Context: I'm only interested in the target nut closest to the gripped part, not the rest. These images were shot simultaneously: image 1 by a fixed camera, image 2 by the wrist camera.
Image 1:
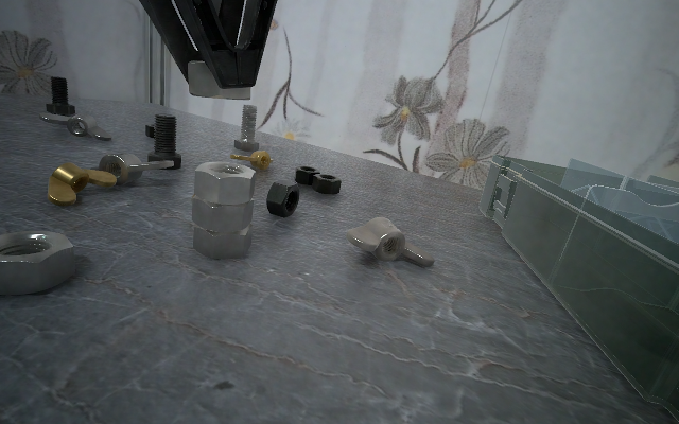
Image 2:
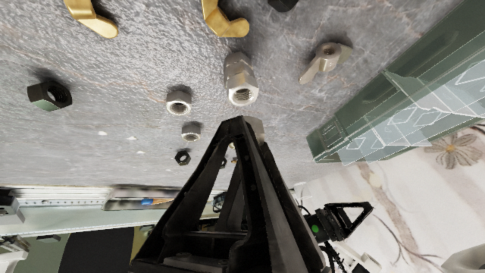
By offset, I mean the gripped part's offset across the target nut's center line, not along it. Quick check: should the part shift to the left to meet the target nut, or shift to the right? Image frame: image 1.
It should shift to the right.

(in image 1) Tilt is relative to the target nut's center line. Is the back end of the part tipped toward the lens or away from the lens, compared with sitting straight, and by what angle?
Away from the lens, 2°

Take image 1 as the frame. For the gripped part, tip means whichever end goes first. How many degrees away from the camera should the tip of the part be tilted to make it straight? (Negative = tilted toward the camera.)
2°

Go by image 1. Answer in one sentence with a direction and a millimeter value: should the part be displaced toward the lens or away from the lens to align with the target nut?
It should be displaced 2 mm toward the lens.

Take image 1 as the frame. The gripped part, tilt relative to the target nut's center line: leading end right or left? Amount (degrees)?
right, 5°

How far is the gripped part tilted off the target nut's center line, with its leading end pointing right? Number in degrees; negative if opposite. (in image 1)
5
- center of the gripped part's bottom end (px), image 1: x=221, y=97
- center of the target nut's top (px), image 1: x=227, y=168
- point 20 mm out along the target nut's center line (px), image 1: x=230, y=122
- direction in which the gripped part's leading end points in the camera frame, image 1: [-0.08, 0.95, 0.31]
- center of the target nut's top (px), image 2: x=243, y=96
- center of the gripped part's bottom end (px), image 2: x=244, y=126
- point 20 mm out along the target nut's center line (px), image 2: x=248, y=116
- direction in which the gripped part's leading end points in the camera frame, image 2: [-0.09, -0.85, 0.53]
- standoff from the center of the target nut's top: 29 mm
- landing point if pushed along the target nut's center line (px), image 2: x=237, y=95
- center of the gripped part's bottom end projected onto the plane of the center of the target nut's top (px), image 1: x=217, y=166

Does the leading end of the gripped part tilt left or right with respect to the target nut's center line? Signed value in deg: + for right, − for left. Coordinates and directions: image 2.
5
